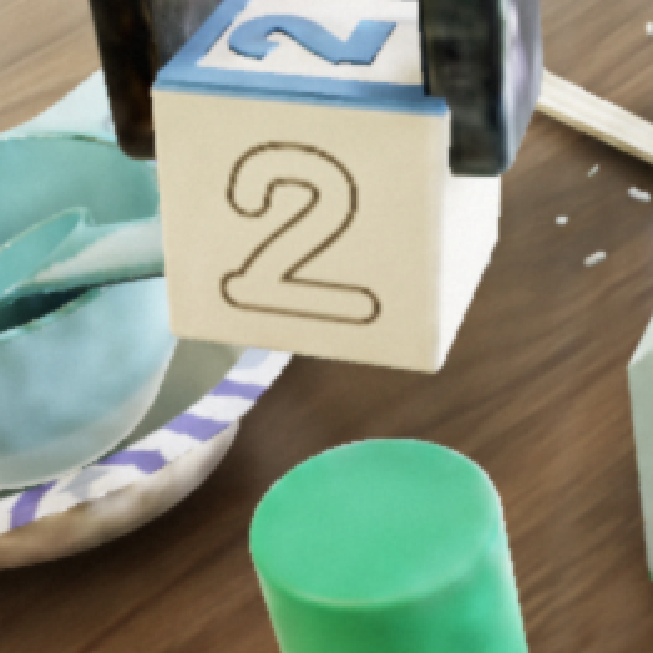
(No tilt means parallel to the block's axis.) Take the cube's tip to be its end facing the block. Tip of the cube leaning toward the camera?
Yes

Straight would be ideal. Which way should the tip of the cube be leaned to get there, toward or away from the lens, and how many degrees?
Away from the lens, 3°

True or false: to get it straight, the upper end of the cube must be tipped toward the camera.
True

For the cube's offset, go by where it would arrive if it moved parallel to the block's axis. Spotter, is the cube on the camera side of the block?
No

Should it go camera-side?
Yes.

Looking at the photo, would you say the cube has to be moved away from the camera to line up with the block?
No

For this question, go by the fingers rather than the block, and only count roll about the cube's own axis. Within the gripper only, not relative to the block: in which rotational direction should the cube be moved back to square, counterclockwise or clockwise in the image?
Clockwise

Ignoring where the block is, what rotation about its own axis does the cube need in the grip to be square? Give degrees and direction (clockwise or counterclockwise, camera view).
2° clockwise

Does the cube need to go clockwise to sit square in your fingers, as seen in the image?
Yes

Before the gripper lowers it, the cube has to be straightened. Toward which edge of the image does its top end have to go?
Left
